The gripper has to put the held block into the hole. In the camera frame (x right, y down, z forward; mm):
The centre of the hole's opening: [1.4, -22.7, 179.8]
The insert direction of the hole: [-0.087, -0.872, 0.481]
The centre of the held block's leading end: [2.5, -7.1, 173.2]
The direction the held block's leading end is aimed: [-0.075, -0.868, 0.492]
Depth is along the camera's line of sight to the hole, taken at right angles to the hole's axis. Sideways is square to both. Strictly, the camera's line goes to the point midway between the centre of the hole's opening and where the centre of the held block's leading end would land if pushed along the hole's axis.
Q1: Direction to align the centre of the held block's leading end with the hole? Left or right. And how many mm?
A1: 0 mm

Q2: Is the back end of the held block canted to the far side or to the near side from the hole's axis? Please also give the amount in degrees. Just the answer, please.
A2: 1° to the near side

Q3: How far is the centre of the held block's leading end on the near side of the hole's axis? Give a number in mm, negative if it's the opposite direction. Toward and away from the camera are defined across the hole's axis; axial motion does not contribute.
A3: -2

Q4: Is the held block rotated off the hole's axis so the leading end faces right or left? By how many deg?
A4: 1° right
